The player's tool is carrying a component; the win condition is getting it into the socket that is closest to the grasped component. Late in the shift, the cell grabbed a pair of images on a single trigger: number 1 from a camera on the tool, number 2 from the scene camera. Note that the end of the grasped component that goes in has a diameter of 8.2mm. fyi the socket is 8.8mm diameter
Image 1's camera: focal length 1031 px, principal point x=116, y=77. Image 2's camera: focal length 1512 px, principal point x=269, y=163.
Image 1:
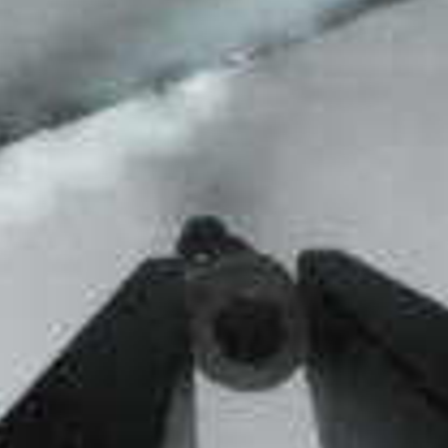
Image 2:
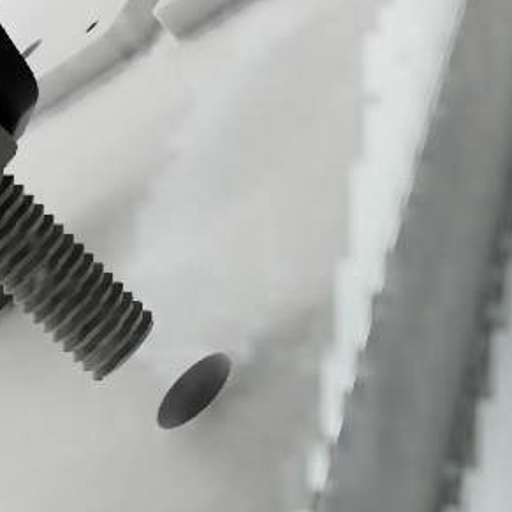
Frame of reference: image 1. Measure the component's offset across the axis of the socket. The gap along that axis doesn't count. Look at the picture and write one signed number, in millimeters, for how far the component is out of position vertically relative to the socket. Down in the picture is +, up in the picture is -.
+2.0 mm

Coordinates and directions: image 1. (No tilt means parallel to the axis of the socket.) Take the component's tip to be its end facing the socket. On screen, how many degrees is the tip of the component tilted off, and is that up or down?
7°, up

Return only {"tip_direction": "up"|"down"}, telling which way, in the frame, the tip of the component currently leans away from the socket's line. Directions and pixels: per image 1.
{"tip_direction": "up"}

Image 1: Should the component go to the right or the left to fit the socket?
It should go to the left.

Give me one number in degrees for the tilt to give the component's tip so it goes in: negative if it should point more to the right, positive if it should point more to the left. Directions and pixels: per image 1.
+3°

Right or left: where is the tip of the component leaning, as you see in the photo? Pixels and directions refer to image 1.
right

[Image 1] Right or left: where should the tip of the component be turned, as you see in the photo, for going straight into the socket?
left
